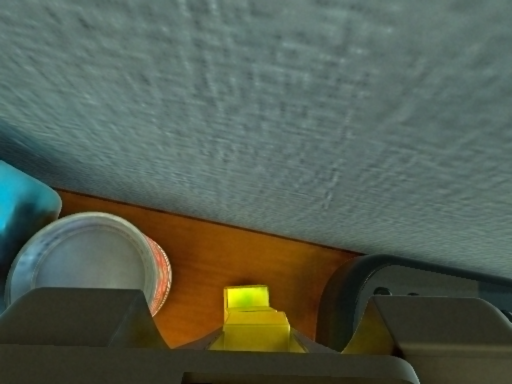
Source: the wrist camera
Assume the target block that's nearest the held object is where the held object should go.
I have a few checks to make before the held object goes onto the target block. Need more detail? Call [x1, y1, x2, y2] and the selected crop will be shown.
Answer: [180, 244, 320, 384]
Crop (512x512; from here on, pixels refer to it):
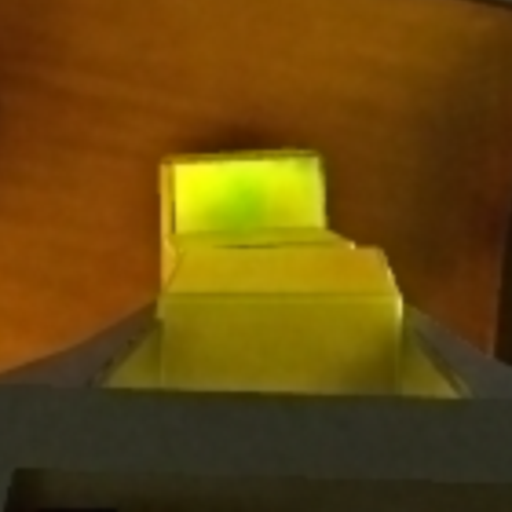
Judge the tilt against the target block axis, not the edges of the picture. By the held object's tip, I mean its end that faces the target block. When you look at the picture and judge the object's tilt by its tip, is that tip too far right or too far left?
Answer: The tip is too far right.
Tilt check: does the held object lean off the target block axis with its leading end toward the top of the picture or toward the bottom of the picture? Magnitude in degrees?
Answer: Up, 4.9°
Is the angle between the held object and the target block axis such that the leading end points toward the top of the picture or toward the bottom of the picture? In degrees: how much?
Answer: Up, 4.9°
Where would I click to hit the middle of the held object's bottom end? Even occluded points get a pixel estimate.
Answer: (283, 352)
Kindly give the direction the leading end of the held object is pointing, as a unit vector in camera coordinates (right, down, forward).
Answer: [0.01, 0.19, 0.98]
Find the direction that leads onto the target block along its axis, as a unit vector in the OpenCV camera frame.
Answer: [-0.16, 0.27, 0.95]
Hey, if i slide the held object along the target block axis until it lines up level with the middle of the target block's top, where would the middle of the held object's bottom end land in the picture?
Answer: (267, 334)
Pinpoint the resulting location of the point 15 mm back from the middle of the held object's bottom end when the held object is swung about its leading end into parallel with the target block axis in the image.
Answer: (302, 374)
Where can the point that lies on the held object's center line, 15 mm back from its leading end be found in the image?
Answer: (282, 385)
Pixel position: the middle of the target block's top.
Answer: (270, 350)
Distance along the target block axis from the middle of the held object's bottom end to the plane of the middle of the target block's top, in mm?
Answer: Unclear when looking along the axis: roughly 8 to 28 mm. A side view would settle it.
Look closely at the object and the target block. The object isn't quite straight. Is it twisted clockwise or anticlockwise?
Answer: clockwise
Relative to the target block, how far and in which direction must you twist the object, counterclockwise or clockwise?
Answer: Twist it 2.5° counterclockwise.
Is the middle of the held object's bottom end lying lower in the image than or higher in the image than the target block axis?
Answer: Higher
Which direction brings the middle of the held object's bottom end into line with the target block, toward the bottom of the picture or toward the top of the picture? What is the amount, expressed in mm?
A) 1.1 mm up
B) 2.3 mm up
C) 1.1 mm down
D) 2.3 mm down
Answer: D
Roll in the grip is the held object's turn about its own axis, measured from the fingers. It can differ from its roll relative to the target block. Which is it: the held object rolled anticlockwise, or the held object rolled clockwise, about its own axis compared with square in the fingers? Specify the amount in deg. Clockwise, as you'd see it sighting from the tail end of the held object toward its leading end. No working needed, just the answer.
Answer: Anticlockwise, 1.3°
